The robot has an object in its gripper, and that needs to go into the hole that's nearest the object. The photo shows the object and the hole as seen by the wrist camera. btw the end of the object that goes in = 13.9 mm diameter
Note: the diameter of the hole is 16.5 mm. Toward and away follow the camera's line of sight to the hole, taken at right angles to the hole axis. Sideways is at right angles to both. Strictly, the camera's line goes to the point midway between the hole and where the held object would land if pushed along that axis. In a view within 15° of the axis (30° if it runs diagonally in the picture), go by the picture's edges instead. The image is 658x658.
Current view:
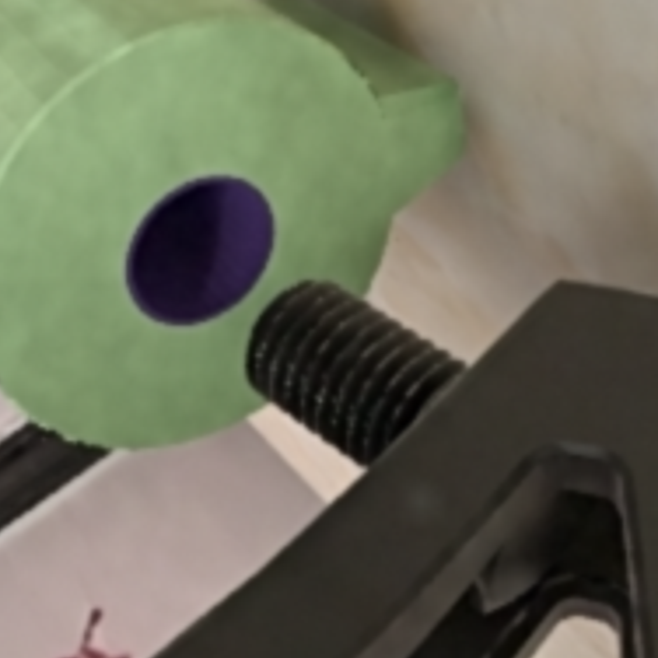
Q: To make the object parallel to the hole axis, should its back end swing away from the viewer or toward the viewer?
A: Toward
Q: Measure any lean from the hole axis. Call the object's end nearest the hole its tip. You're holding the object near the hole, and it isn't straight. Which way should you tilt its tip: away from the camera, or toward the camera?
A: away
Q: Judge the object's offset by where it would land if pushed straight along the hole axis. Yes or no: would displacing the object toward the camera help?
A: Yes
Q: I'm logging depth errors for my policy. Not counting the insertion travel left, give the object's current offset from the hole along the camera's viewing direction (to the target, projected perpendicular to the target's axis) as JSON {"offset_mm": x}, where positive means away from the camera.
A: {"offset_mm": 5}
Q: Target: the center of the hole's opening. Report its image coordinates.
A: [202, 252]
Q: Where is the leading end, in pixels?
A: [285, 333]
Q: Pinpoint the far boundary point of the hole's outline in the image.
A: [242, 291]
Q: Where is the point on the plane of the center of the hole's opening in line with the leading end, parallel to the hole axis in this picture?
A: [225, 276]
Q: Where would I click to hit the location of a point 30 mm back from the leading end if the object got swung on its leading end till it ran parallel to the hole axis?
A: [477, 504]
